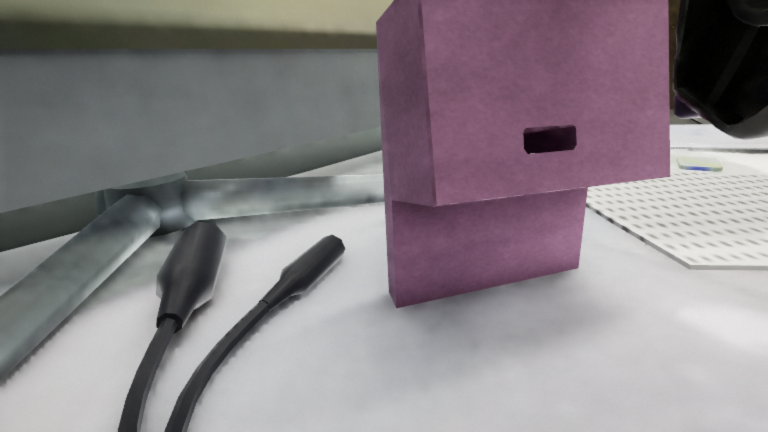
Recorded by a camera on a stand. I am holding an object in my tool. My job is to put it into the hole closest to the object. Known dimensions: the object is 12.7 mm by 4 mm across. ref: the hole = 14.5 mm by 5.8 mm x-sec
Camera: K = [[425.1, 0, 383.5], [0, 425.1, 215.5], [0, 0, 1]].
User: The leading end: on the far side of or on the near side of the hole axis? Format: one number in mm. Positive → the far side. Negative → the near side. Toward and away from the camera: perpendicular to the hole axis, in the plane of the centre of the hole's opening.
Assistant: 0.9

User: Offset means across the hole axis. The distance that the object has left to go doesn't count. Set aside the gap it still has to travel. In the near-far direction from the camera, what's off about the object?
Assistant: It's too far from the camera.

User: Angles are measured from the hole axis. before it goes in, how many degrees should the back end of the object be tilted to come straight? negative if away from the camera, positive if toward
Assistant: -9°

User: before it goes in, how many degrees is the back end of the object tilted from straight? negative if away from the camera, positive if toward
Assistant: +9°

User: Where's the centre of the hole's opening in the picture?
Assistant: (550, 139)

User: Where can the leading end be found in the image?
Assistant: (704, 104)

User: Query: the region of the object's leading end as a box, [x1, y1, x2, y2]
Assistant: [667, 89, 740, 120]

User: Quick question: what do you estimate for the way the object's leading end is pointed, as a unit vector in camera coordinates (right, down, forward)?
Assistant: [-0.14, -0.09, 0.99]

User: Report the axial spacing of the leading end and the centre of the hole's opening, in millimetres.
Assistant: 34.1

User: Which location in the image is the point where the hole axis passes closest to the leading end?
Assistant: (700, 119)

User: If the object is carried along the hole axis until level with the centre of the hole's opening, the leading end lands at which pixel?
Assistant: (552, 128)

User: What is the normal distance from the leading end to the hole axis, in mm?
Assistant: 2.4

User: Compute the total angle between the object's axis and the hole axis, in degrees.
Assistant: 9
